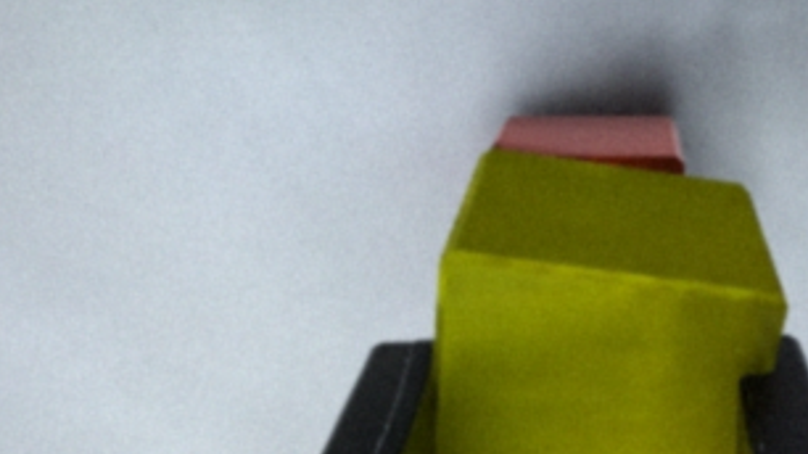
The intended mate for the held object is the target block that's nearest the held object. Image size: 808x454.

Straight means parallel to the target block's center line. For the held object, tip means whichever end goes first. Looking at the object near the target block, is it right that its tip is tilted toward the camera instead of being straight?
Yes
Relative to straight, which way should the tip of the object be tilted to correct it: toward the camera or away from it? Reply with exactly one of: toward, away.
away
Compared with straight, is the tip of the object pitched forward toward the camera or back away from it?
The tip is pitched forward toward the camera.
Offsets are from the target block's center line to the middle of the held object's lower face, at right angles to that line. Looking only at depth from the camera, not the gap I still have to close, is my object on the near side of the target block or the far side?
It's on the near side.
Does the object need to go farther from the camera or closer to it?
Farther from the camera, by 7.5 mm.
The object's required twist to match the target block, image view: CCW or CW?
CCW
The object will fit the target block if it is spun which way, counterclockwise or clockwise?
counterclockwise
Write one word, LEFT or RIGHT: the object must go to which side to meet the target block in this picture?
LEFT
